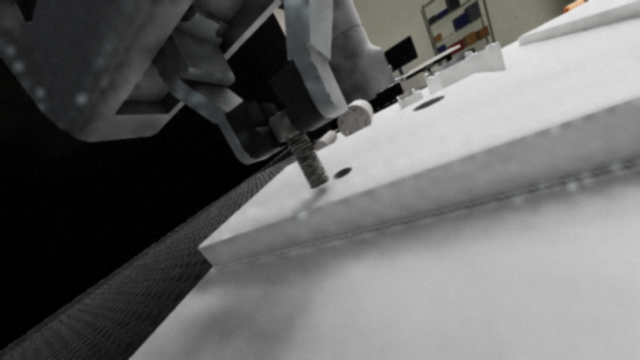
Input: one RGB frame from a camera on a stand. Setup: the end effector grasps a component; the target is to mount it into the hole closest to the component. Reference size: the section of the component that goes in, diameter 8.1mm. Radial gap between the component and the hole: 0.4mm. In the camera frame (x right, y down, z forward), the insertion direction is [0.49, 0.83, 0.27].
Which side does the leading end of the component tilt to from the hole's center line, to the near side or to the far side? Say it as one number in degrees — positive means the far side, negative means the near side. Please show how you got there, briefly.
If it were straight, the component would be seen about 73° from end-on
It's seen about 82° from end-on
Its rear end leans 82 - 73 = 9° to the far side, so its leading end points to the near side
Answer: -9
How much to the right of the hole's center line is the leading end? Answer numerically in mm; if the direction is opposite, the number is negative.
-9.3
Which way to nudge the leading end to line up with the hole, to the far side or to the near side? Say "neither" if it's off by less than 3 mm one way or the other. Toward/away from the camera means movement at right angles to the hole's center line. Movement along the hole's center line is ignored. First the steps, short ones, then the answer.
Leading end at [320, 184], hole at [341, 173]
Gap along the axis ≈ 2.4 mm
Pushed straight in, it lands at [323, 189]
Its miss has a component of 5.1 px to the near side
Scale that way ≈ 0.77 px/mm
Offset = 5.1 / 0.77 = 6.6 mm
Answer: far side
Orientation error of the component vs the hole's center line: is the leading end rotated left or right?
left
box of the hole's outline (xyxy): [331, 167, 351, 179]
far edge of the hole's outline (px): [339, 170]
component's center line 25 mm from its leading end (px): [288, 123]
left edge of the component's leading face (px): [310, 188]
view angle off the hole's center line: 73 degrees
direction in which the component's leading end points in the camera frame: [0.46, 0.88, 0.12]
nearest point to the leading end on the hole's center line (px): [338, 168]
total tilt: 9 degrees
